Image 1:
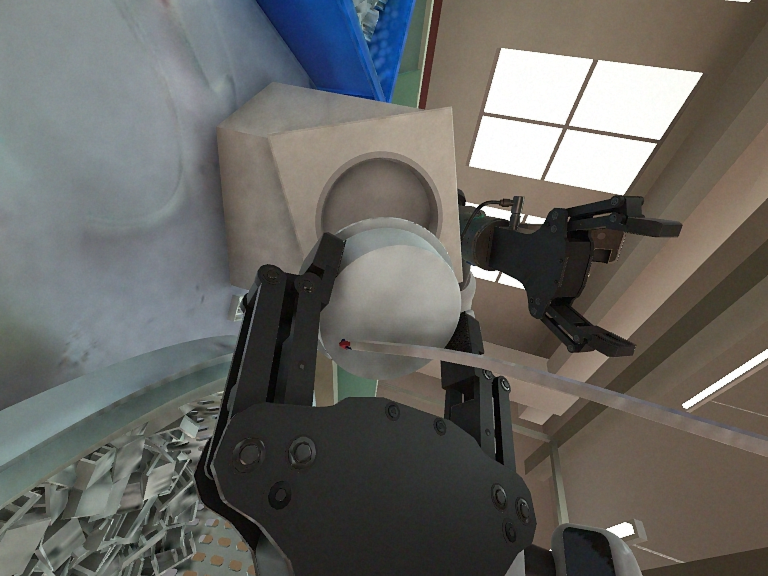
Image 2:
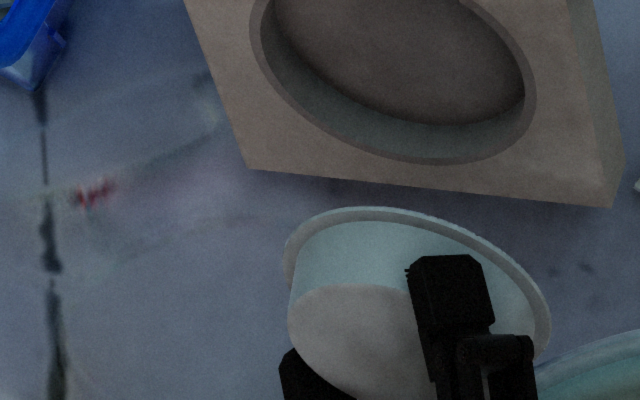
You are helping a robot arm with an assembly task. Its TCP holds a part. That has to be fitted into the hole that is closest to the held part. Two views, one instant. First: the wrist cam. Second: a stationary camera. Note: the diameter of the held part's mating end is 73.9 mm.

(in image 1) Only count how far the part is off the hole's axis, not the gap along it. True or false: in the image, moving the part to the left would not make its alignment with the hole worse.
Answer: False

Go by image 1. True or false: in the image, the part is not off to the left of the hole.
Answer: False

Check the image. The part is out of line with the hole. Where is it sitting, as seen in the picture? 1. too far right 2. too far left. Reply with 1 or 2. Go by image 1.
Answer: 2

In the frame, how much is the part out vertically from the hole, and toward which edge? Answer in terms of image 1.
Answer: 25 mm, toward the bottom edge

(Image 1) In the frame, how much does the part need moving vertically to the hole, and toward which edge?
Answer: 25 mm, toward the top edge

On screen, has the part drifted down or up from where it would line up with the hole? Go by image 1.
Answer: Down
